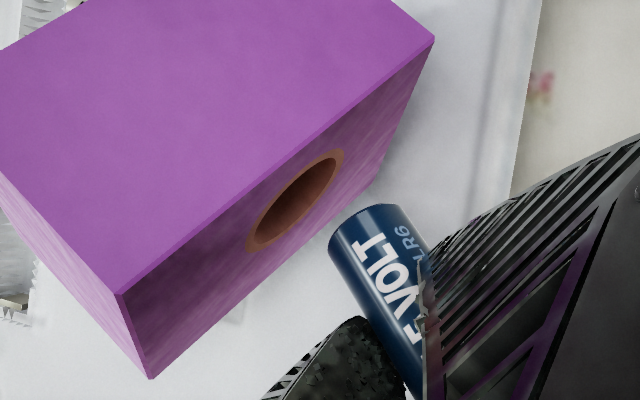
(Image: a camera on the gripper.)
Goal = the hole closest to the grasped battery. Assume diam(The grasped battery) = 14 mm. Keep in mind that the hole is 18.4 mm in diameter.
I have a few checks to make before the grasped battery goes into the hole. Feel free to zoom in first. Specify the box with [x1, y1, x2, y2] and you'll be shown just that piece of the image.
[220, 50, 570, 400]
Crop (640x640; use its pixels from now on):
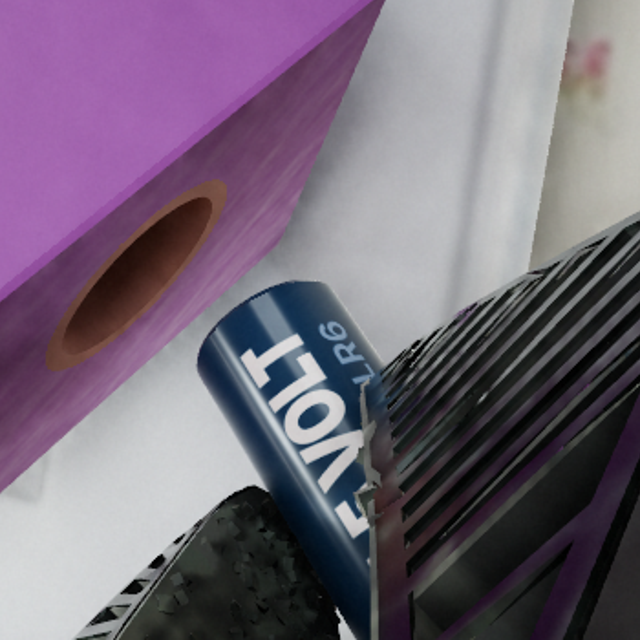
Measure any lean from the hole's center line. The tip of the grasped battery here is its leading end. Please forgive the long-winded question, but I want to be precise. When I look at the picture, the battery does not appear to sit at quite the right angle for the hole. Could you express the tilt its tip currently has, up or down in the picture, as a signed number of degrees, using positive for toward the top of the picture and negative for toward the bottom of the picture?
+13.2°
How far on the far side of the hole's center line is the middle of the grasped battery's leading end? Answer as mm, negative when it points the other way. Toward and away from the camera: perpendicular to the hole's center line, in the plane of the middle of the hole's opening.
3.2
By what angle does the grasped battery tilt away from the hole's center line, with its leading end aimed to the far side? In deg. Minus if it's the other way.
18.4
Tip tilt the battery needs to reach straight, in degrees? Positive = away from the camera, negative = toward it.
-18.4°
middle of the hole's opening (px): [138, 277]
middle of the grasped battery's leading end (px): [262, 327]
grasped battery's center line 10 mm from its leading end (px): [320, 417]
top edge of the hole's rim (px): [210, 200]
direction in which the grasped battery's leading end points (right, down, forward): [-0.45, -0.73, 0.51]
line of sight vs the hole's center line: 75.5 degrees
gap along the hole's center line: 10.6 mm
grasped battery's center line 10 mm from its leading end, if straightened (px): [346, 405]
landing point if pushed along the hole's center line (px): [177, 248]
